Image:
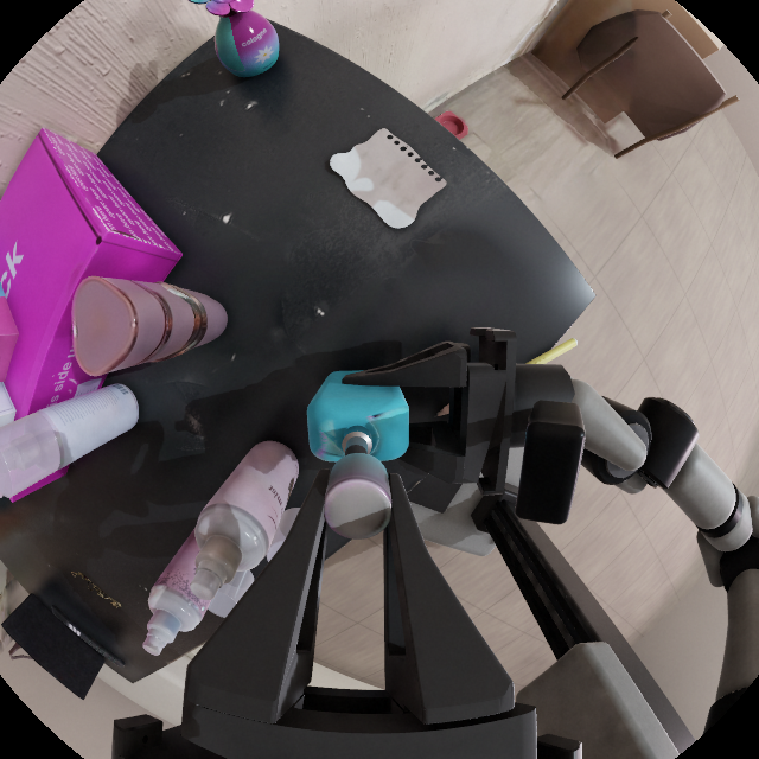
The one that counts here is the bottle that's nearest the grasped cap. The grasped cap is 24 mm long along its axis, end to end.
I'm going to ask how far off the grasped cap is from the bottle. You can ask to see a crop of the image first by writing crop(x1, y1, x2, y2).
crop(290, 410, 430, 550)
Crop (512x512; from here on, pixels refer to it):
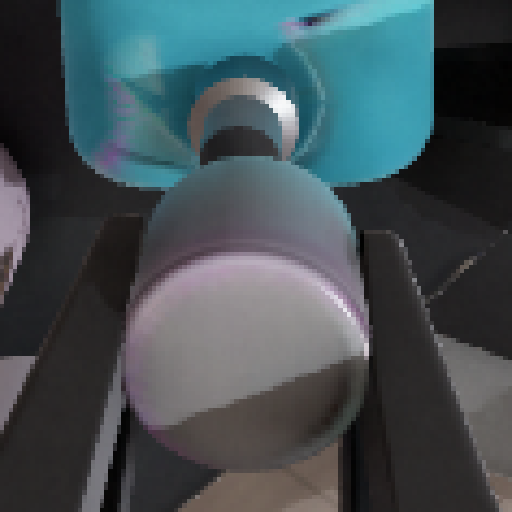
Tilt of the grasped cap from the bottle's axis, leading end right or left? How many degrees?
0 degrees
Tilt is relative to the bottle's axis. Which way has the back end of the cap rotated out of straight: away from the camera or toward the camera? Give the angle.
Toward the camera, 5°
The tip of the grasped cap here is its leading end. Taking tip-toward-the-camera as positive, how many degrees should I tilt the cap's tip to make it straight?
5 degrees
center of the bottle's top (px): (240, 165)
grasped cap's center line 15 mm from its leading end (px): (247, 321)
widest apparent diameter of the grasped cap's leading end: 213 px
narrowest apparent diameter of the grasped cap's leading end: 192 px
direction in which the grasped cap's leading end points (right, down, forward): [-0.04, -0.10, 0.99]
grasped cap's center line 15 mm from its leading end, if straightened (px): (247, 334)
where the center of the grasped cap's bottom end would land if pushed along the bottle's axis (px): (254, 159)
